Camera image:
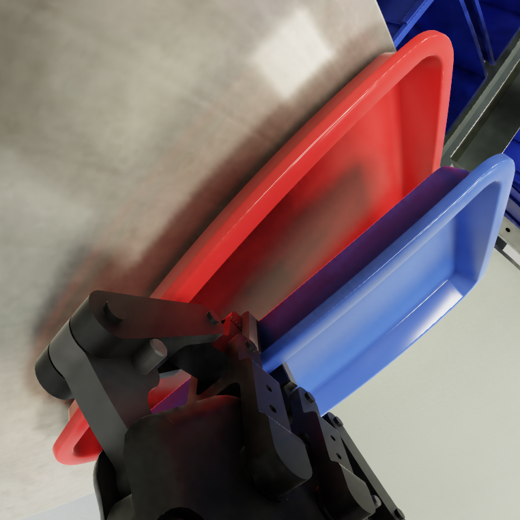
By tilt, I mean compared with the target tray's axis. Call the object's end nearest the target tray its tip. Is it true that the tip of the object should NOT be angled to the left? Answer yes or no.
no

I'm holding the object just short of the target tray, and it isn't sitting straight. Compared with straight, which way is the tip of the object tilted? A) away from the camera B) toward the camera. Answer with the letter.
A

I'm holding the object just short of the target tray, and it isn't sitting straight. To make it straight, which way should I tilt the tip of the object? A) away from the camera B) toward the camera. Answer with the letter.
B

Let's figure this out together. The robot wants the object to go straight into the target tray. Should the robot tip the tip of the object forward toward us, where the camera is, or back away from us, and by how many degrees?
Forward toward us, 6.9 degrees.

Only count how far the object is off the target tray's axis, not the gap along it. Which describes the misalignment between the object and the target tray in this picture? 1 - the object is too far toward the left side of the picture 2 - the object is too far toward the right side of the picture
2

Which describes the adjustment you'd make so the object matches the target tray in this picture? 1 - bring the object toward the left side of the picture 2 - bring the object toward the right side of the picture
1

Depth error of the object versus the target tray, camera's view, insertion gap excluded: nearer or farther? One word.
farther

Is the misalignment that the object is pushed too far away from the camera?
Yes

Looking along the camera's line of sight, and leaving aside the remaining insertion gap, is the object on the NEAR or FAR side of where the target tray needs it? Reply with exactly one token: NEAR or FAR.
FAR
